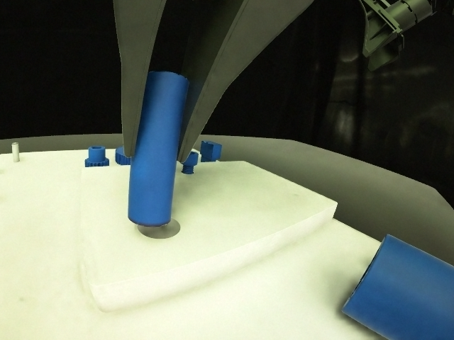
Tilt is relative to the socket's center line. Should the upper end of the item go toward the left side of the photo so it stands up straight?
Yes
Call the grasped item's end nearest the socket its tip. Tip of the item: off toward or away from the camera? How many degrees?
Toward, 10°
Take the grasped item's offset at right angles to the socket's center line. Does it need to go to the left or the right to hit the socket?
right
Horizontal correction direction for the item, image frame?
right
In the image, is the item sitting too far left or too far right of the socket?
Left
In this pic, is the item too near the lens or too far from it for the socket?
Too near
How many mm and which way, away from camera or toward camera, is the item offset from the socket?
6.0 mm toward the camera.
